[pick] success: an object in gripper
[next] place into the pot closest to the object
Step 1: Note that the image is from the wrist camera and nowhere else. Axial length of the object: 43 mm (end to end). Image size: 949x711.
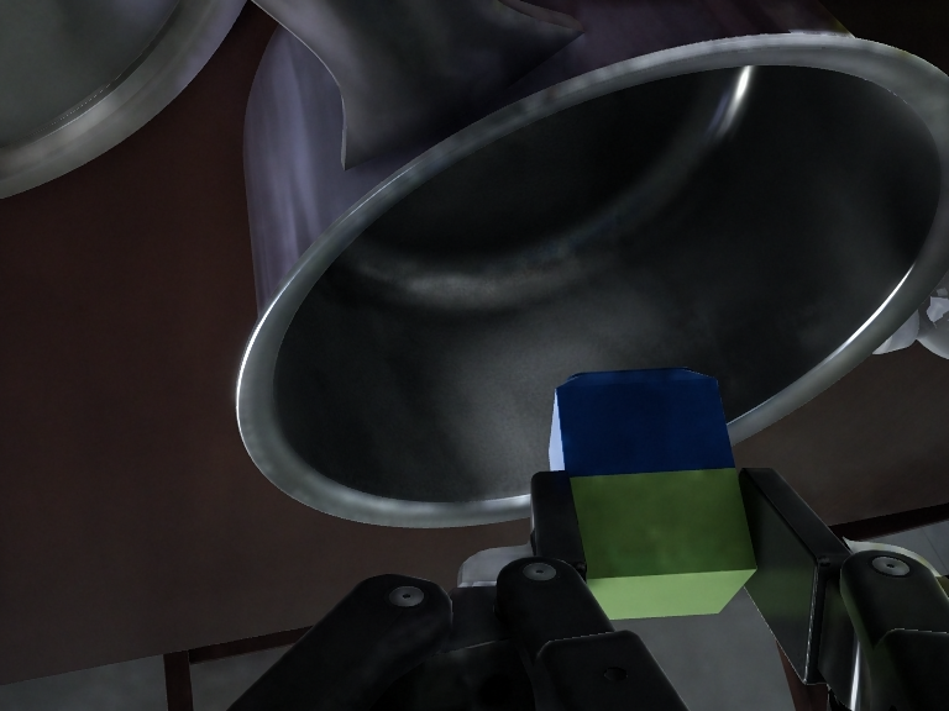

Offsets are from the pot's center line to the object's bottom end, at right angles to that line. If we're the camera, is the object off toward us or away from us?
away from us
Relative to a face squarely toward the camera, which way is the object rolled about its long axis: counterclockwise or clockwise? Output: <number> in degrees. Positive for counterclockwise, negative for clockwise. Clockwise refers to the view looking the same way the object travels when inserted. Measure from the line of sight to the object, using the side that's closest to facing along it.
-11
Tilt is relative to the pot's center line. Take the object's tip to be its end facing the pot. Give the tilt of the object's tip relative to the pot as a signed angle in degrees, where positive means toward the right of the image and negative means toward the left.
+13°
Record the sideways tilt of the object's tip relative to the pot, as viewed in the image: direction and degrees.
Right, 13°
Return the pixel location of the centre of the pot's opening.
(613, 350)
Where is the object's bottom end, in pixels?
(623, 398)
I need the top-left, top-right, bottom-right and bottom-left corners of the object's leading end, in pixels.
(564, 371), (699, 363), (676, 422), (556, 429)
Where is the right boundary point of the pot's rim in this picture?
(947, 205)
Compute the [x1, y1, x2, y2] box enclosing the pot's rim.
[272, 67, 946, 508]
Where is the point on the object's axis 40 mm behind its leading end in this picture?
(651, 582)
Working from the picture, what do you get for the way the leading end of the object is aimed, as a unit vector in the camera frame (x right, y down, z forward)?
[-0.05, -0.86, 0.50]
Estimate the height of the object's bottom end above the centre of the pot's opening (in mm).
5.9 mm
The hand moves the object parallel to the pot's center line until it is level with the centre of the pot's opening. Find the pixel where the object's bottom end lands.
(613, 375)
